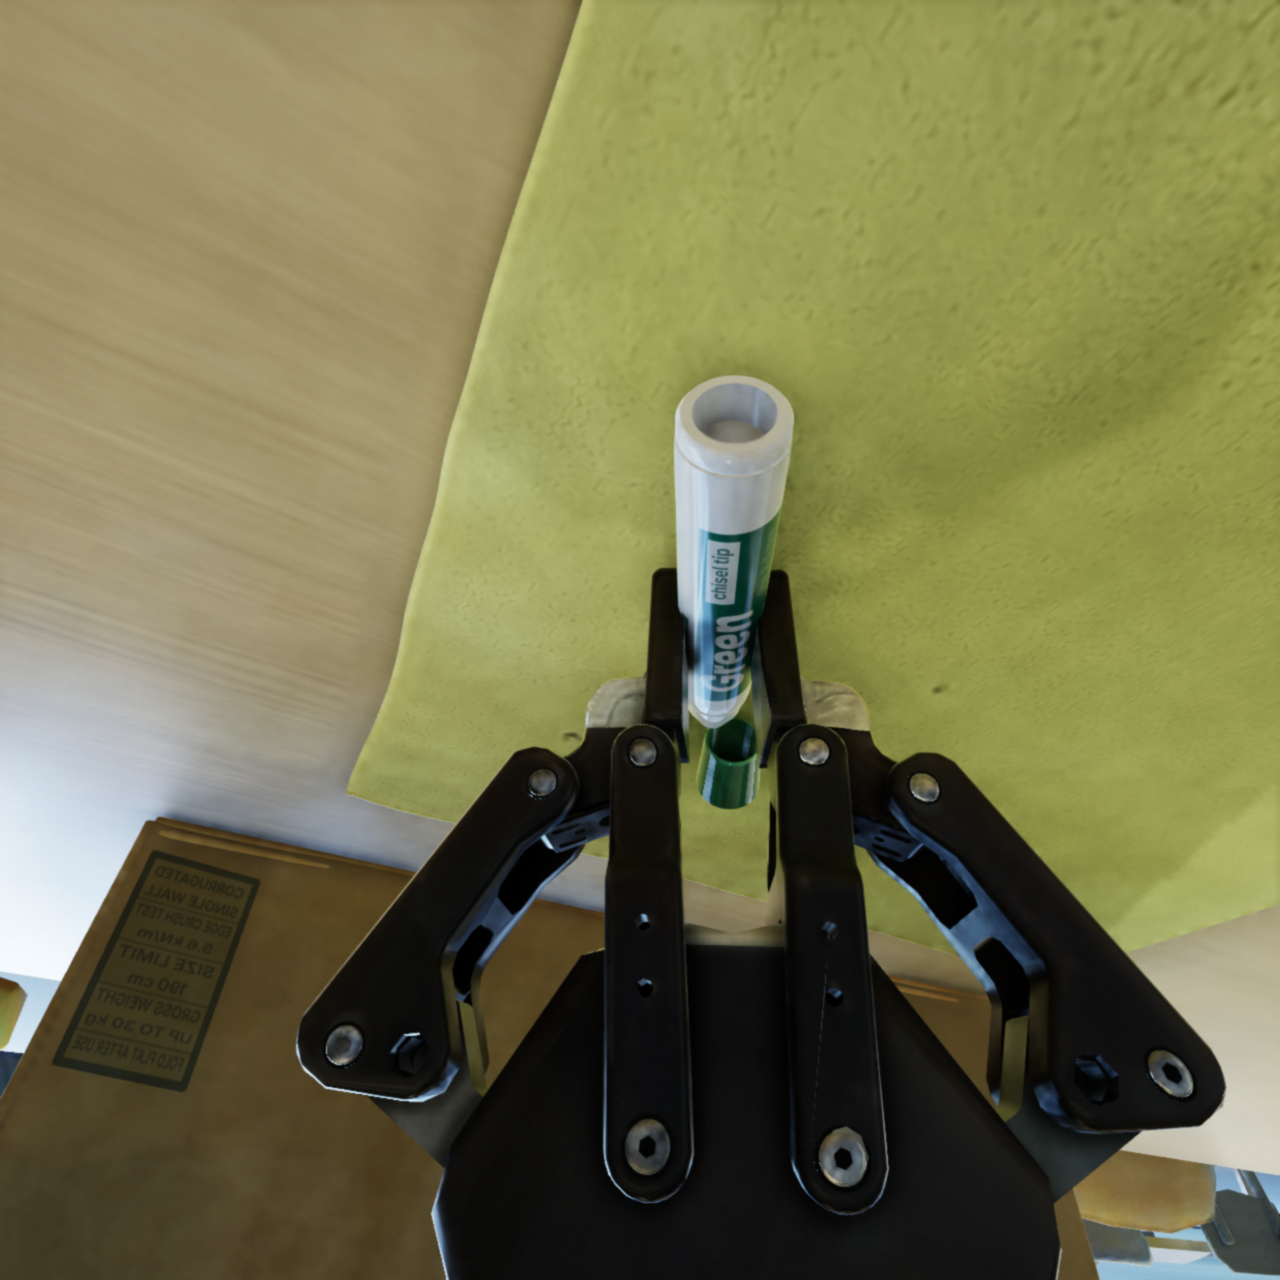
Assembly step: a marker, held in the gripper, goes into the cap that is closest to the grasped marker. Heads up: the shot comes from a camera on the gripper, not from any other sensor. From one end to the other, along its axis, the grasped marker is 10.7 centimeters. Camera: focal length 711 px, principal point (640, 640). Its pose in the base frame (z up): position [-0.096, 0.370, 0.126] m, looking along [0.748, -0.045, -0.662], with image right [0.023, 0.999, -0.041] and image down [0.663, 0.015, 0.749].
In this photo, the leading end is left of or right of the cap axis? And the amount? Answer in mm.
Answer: left, 6.4 mm
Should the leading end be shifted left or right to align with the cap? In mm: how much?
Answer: right, 6.4 mm
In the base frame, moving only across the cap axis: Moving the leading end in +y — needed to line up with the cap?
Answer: yes
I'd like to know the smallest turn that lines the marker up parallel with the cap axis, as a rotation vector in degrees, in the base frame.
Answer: [0, -12, -2]
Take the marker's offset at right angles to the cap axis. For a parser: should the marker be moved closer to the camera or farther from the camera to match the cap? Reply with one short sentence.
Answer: It should be moved closer to the camera.
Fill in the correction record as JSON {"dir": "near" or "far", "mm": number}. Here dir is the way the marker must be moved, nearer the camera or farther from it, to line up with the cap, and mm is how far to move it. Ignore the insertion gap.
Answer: {"dir": "near", "mm": 1.5}
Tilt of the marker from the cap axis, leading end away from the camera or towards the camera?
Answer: away
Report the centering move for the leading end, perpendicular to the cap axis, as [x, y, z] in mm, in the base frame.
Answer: [0.0, 6.1, 2.3]
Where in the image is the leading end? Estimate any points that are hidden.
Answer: (712, 714)
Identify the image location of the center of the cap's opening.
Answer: (733, 739)
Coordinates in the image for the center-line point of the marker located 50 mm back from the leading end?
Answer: (719, 619)
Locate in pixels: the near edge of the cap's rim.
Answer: (730, 762)
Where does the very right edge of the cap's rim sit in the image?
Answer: (759, 743)
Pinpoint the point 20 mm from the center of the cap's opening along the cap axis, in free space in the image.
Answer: (738, 696)
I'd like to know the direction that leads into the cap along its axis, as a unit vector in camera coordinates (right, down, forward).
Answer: [0.02, 0.67, 0.74]
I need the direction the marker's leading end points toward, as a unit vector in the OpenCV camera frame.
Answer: [0.06, 0.50, 0.86]
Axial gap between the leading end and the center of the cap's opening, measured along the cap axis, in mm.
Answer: 8.5 mm
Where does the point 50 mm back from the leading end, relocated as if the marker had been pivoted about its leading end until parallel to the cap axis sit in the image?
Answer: (724, 582)
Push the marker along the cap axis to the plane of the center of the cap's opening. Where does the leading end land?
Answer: (711, 732)
